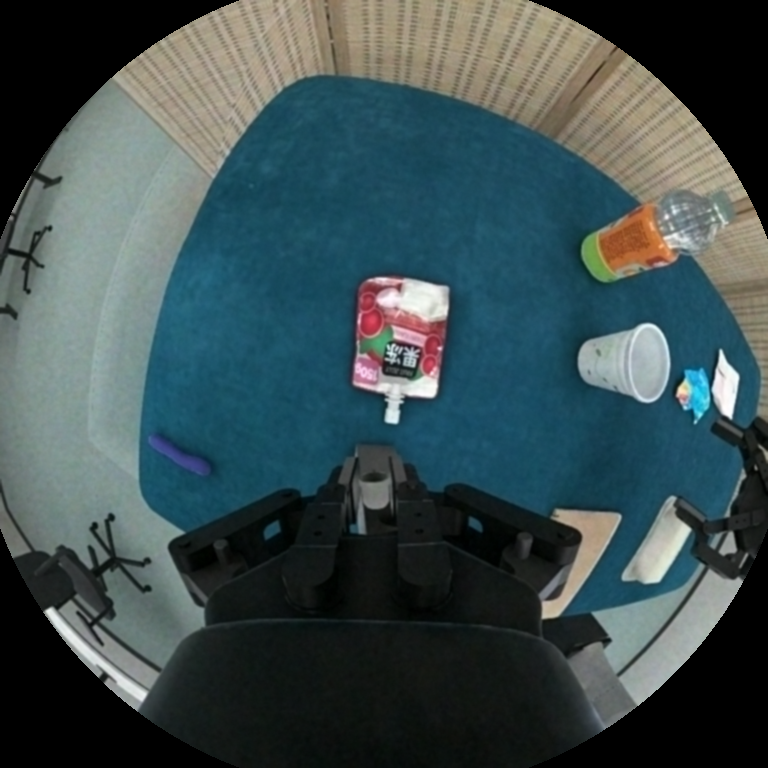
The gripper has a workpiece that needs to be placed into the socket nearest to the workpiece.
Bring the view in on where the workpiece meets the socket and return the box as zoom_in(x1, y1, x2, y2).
zoom_in(320, 460, 430, 570)
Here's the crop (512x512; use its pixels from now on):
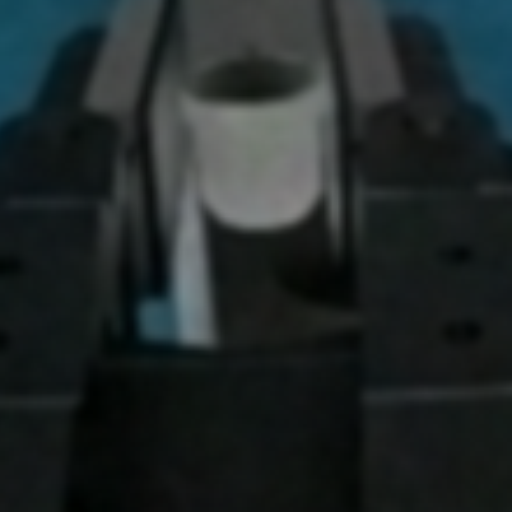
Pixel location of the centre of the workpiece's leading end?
[262, 205]
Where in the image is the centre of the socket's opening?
[352, 265]
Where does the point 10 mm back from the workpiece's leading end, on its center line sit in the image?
[257, 131]
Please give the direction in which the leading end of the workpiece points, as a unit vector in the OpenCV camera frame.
[0.06, 1.00, 0.05]
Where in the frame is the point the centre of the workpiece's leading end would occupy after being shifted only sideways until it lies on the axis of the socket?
[357, 232]
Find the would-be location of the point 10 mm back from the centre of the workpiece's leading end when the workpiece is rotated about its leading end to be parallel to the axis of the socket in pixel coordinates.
[270, 132]
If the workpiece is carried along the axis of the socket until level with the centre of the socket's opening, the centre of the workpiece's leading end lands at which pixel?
[259, 238]
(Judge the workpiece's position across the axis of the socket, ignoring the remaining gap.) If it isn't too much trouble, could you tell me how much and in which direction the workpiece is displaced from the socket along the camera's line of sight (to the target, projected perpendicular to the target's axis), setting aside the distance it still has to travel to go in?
4.1 mm away from the camera
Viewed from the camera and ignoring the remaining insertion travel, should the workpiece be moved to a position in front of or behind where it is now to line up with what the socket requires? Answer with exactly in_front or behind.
in_front
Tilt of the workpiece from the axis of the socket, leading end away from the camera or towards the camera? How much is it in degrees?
1.3° towards
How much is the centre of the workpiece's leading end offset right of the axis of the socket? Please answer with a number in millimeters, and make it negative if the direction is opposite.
-11.4
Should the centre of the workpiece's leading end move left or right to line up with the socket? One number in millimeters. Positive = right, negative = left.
+11.4
